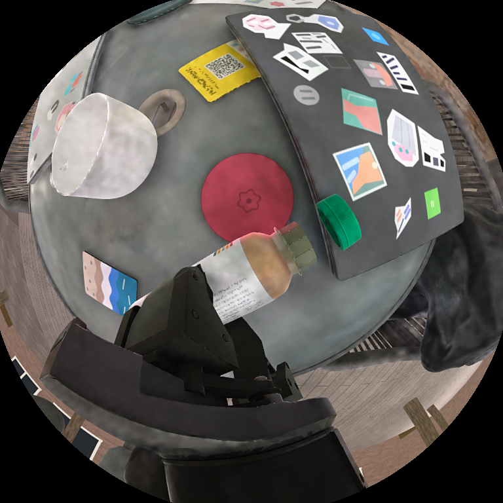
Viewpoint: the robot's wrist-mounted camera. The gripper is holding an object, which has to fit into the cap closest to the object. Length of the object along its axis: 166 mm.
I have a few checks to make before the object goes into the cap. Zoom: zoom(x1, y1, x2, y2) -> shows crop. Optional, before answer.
zoom(220, 180, 390, 350)
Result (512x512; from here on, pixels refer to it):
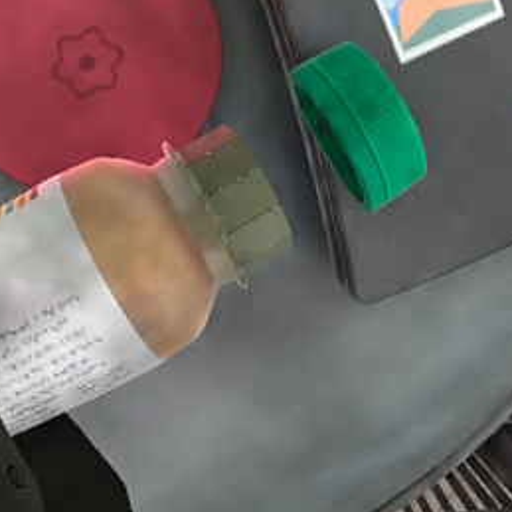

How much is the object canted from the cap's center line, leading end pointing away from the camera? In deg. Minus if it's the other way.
10

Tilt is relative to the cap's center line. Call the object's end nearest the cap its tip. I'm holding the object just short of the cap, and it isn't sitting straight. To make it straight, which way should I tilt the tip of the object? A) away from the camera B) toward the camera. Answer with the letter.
B

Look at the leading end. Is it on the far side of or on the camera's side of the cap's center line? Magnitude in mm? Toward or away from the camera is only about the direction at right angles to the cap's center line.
Can't tell exactly from this view: somewhere between 15 mm to the camera's side and 1 mm to the far side. A closer look or another angle would help.

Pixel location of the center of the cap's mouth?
(328, 143)

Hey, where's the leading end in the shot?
(256, 186)

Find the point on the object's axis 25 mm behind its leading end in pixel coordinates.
(168, 237)

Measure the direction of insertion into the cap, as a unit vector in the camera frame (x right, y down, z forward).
[0.82, -0.49, -0.29]

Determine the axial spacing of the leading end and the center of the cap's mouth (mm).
22 mm

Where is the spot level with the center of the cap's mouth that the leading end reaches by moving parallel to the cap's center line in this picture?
(330, 142)

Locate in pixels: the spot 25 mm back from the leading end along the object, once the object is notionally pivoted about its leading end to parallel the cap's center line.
(170, 236)
